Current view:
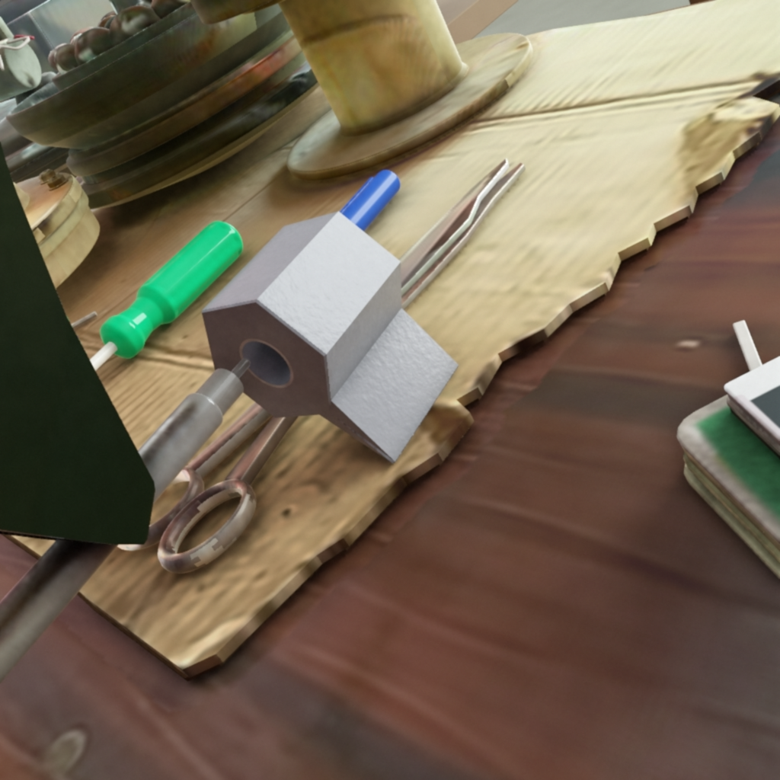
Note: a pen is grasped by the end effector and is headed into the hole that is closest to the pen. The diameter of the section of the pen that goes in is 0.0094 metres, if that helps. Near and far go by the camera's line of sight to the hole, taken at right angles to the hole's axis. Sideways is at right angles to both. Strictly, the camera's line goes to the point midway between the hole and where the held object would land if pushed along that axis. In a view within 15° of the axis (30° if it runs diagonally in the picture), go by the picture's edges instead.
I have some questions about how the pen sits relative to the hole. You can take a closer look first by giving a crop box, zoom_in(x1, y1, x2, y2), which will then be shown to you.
zoom_in(110, 240, 290, 420)
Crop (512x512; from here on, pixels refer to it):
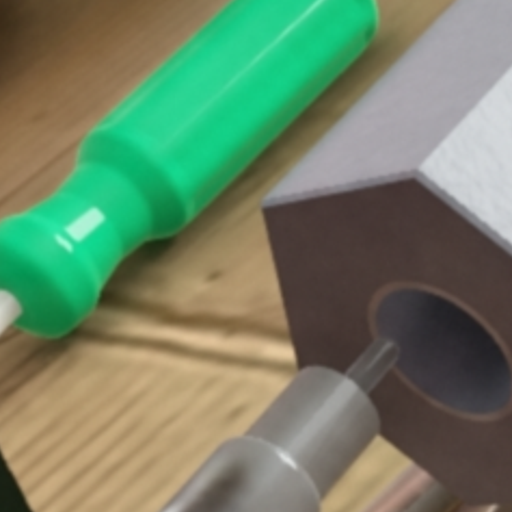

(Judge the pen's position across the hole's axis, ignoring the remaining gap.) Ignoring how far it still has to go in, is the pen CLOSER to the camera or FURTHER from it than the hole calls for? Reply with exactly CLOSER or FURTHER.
CLOSER

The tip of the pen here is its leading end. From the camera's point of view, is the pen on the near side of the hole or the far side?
The near side.

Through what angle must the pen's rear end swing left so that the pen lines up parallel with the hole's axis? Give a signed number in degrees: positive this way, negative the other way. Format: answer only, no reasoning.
0

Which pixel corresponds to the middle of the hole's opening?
(443, 352)

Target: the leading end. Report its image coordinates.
(392, 342)

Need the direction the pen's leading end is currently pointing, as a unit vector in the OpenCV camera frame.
[0.46, -0.65, 0.61]

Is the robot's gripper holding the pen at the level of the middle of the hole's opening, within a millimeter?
No

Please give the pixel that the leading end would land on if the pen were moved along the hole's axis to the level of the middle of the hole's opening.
(423, 306)

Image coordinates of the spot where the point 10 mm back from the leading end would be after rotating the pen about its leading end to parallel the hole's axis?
(320, 424)
